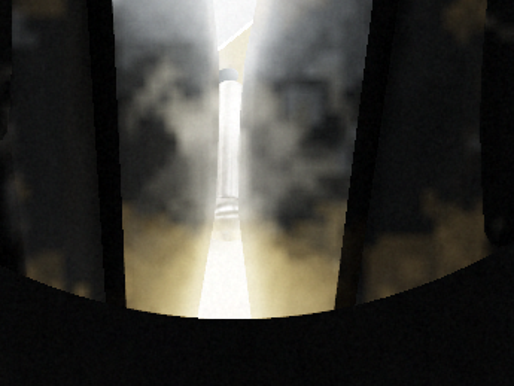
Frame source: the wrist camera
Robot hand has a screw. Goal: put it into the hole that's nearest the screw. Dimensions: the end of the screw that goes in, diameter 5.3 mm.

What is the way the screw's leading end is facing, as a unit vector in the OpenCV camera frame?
[0.02, -0.82, 0.57]
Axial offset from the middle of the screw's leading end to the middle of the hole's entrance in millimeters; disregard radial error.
2.0 mm
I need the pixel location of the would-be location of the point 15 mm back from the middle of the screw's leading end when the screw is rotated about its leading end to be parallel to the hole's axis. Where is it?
(267, 149)
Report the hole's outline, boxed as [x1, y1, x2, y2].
[204, 67, 238, 94]
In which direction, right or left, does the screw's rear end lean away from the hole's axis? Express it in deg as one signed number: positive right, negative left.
-25
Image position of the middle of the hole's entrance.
(221, 81)
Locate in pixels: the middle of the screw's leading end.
(230, 87)
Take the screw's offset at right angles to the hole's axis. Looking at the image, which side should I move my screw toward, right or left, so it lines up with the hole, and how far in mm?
Left, 0.8 mm
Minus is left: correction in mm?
-0.8 mm
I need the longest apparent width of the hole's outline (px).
37
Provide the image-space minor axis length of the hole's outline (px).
21
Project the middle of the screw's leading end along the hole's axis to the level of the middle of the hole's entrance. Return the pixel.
(225, 80)
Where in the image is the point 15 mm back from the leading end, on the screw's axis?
(228, 156)
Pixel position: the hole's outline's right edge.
(237, 71)
